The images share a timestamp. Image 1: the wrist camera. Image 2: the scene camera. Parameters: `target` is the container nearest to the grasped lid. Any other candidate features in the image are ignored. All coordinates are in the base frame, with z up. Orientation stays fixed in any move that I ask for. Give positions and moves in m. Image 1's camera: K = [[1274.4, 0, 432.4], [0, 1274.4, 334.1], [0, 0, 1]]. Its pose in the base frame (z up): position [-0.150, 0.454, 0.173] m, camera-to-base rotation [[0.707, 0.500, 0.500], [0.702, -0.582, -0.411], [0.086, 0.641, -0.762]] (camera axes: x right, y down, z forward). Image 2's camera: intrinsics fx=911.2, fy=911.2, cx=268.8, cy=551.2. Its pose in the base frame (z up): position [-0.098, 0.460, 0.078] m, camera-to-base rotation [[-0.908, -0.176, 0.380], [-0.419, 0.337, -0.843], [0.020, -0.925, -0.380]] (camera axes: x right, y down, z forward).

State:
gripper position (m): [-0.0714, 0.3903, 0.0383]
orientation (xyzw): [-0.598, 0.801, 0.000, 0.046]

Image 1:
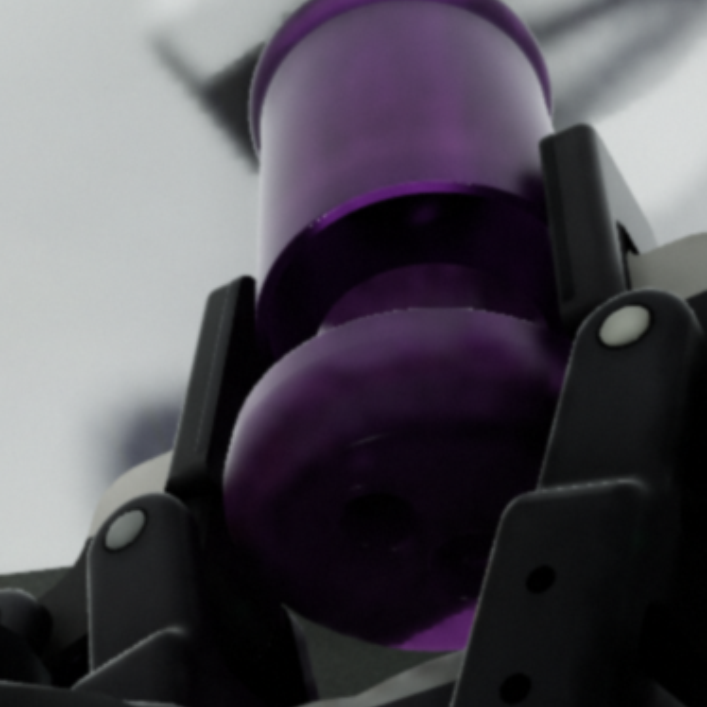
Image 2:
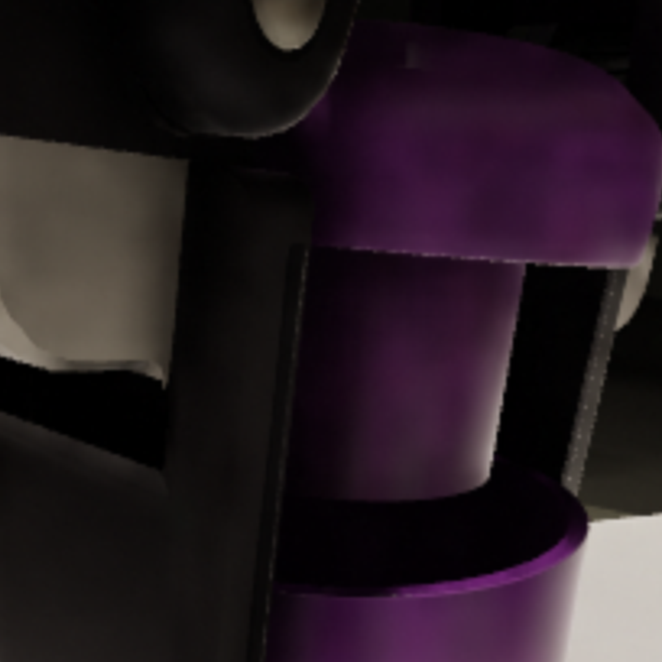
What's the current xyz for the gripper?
[-0.0714, 0.3903, 0.0383]
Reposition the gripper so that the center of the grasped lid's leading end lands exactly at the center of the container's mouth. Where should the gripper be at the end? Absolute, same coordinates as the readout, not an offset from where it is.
[-0.0731, 0.3918, 0.0352]
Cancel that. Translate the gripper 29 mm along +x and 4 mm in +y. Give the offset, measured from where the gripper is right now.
[0.0290, 0.0040, 0.0000]
